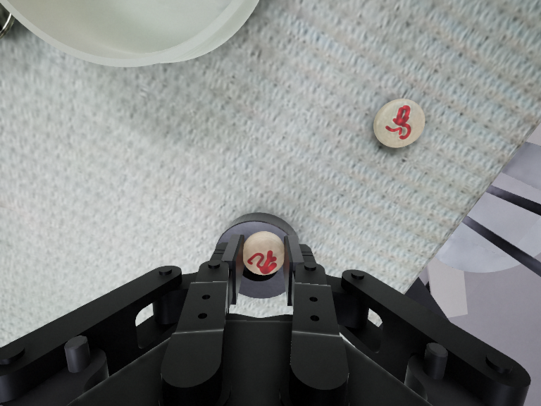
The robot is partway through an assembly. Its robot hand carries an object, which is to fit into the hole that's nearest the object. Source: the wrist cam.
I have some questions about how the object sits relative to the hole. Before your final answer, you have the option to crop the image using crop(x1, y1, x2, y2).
crop(200, 160, 360, 320)
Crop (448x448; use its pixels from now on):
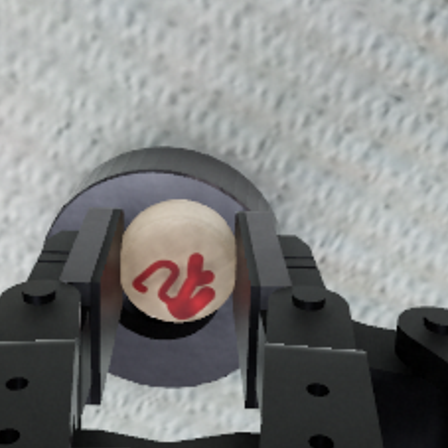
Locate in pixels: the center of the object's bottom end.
(179,247)
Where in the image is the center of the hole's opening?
(159,285)
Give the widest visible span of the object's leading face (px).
112 px
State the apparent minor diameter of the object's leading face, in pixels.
99 px
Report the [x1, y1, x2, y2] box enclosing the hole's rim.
[97, 228, 222, 339]
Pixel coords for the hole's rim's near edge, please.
(176,231)
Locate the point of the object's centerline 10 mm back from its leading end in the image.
(178,272)
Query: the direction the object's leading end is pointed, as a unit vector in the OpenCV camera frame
[0.00, -0.33, 0.94]
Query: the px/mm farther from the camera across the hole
3.8
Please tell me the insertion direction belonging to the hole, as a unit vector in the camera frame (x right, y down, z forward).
[0.12, -0.31, 0.94]
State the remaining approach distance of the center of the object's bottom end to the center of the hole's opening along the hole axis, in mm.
7 mm
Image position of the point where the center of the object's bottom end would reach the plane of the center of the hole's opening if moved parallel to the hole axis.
(183,232)
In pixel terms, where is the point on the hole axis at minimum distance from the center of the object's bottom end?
(154,302)
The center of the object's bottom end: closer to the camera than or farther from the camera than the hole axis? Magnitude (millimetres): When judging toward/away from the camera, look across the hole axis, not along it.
closer, 15 mm
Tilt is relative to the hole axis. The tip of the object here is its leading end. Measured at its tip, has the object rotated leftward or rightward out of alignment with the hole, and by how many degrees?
Leftward, 7°
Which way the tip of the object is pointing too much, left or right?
It points too much to the left.
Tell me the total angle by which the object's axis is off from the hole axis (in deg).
7 degrees
